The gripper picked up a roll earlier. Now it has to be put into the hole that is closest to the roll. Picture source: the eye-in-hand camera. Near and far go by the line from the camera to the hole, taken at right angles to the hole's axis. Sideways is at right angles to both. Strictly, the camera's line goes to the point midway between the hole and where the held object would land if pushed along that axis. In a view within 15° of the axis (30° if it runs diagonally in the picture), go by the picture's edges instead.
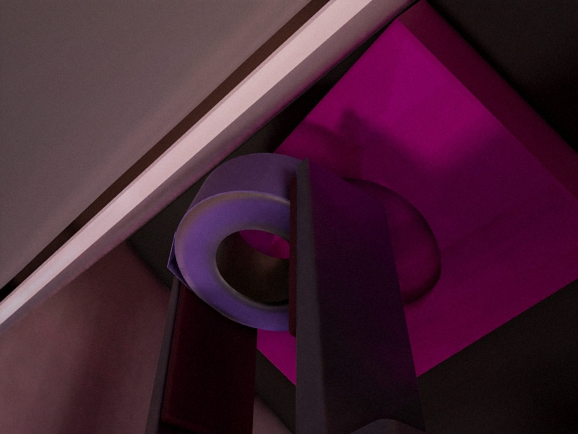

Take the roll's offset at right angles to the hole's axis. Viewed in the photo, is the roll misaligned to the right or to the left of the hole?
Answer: Left
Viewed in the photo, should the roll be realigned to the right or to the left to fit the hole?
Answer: Right
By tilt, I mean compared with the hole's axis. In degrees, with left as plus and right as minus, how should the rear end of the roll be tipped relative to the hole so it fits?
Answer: +12.8°
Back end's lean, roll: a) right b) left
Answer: a
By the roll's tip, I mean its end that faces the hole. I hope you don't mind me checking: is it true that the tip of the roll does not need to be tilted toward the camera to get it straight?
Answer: Yes
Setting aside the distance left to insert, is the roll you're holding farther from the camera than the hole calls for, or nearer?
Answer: Nearer
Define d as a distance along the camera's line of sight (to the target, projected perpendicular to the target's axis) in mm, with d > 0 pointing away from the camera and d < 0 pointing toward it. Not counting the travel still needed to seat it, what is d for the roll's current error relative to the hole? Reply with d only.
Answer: -4.1
